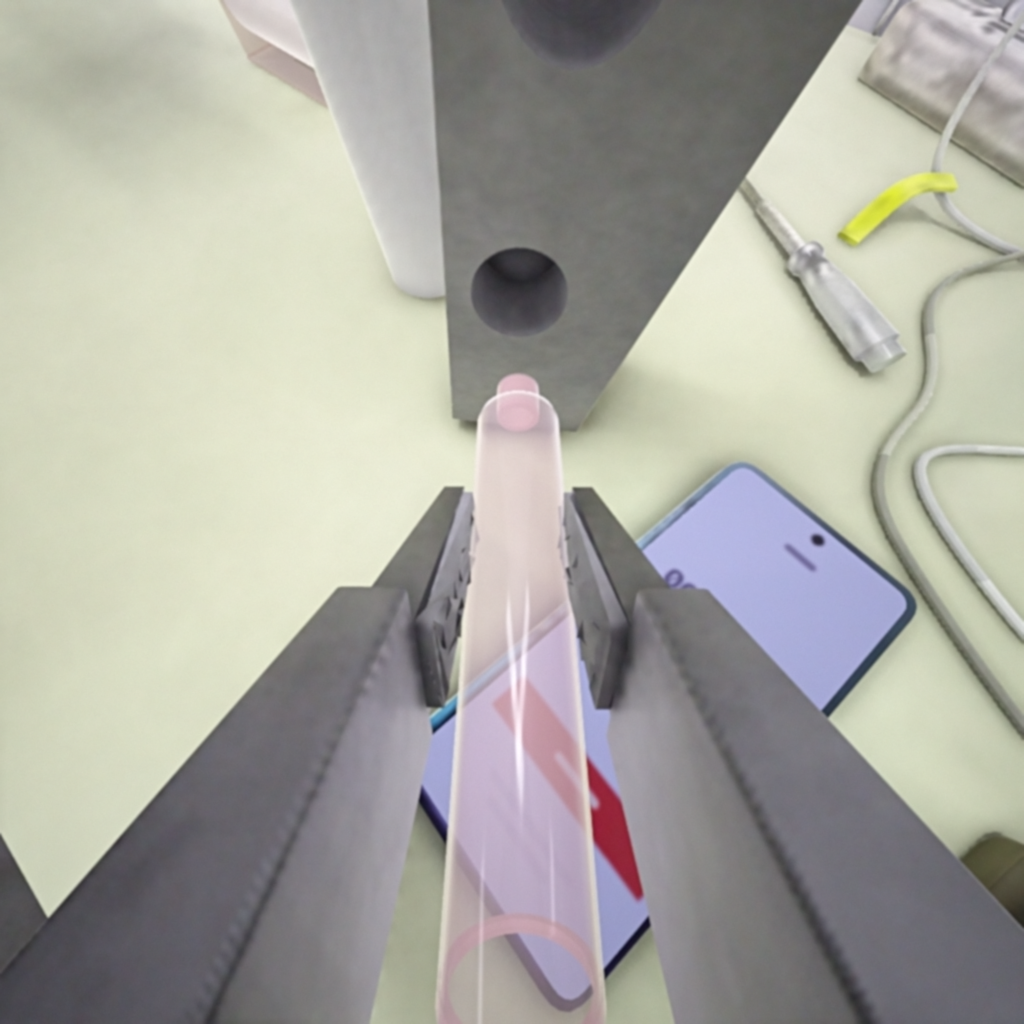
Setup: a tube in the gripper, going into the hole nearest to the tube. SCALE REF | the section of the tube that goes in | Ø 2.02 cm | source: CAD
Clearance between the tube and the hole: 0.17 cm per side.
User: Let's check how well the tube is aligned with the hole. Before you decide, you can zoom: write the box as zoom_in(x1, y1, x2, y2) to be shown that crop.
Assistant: zoom_in(250, 110, 780, 640)
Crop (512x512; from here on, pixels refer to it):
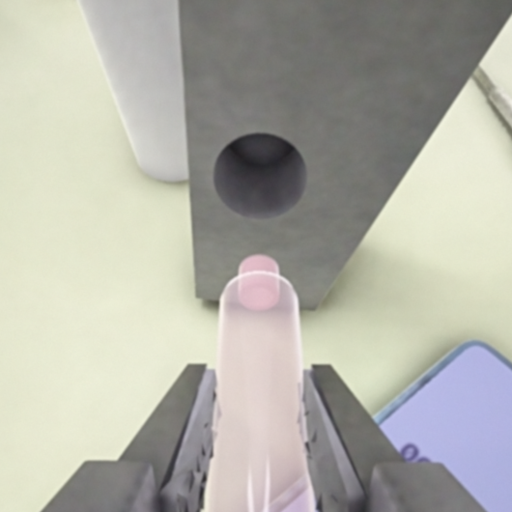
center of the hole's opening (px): (259, 182)
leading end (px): (258, 270)
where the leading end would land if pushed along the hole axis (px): (260, 219)
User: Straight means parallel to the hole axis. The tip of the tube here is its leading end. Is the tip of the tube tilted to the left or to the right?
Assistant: The tip is tilted to the left.
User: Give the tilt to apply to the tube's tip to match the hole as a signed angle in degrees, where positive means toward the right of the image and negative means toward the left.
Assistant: +2°
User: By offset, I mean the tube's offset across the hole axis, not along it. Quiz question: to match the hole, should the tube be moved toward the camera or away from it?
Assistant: Toward it
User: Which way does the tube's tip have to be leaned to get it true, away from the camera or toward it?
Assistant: Toward
